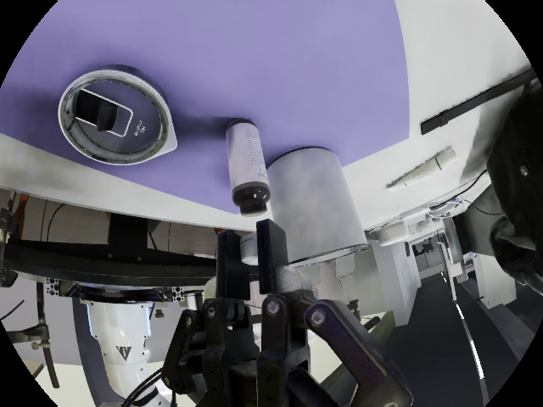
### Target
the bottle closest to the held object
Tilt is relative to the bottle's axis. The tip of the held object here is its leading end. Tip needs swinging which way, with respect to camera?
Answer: Toward the camera.

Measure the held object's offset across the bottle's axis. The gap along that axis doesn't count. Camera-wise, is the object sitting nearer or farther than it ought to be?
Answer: farther

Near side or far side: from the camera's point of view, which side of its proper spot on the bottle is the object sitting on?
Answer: Far side

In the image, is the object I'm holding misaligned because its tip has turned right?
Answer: Yes

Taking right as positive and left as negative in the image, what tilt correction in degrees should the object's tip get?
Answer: -6°
